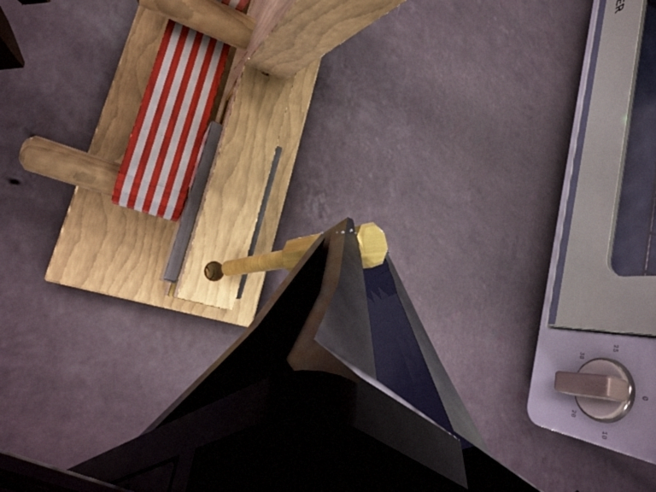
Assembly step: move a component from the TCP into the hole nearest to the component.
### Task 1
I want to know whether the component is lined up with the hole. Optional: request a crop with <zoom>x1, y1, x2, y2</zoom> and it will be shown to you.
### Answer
<zoom>180, 230, 280, 330</zoom>
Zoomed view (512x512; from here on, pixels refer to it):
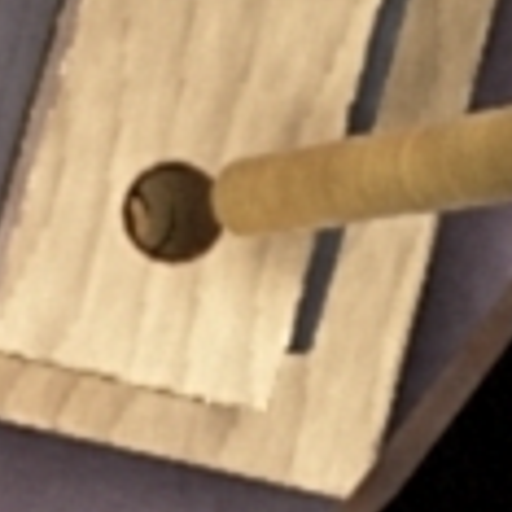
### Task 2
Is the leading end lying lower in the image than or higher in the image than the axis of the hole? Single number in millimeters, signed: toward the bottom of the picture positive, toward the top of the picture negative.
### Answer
-0.9
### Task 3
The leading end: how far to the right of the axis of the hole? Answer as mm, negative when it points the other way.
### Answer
+3.9
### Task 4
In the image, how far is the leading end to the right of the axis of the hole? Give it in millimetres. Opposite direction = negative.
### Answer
+3.9
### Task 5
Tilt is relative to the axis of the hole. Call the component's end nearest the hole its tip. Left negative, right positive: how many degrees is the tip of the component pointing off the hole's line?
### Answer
-19.2°
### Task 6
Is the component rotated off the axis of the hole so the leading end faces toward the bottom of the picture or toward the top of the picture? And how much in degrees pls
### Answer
down, 3.2°
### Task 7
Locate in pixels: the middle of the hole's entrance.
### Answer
(175, 212)
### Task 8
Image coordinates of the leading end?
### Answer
(238, 199)
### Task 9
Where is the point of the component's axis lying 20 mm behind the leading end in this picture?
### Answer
(388, 174)
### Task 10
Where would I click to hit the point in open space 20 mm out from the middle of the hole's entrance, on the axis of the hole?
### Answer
(226, 202)
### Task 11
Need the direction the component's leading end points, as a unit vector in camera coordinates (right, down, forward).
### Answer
[-0.67, 0.12, 0.73]
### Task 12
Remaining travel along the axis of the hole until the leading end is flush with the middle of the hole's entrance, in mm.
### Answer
Hard to tell from nearly end-on: probably 0 to 18 mm. A side view would settle it.
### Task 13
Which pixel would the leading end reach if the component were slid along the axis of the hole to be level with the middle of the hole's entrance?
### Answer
(227, 201)
